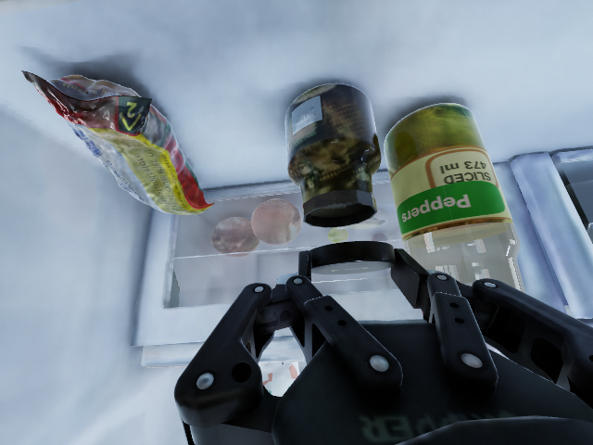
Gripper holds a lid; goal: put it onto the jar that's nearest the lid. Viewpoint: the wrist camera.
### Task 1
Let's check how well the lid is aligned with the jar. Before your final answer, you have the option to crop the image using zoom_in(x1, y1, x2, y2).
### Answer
zoom_in(280, 160, 440, 320)
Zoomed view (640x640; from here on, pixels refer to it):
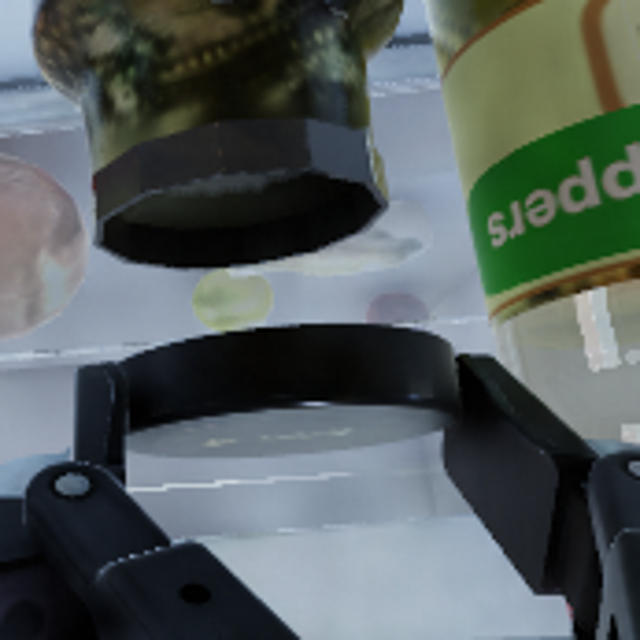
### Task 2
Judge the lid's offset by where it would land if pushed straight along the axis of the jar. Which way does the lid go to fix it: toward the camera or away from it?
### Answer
Toward the camera, 4.0 mm.
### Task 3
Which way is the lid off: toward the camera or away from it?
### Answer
Away from the camera, 4.0 mm.
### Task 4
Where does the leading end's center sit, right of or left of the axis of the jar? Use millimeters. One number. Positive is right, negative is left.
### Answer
3.1
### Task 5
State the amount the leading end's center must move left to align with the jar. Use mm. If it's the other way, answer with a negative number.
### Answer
3.1
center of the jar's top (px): (237, 226)
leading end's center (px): (273, 366)
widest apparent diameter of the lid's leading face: 350 px
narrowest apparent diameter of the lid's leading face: 72 px
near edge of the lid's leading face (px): (269, 325)
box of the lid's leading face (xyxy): [103, 321, 452, 399]
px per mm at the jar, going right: 5.7
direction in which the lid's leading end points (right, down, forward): [-0.04, -0.94, 0.33]
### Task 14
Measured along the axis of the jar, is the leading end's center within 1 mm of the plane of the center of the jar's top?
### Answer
no
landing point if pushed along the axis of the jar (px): (255, 231)
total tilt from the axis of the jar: 2°
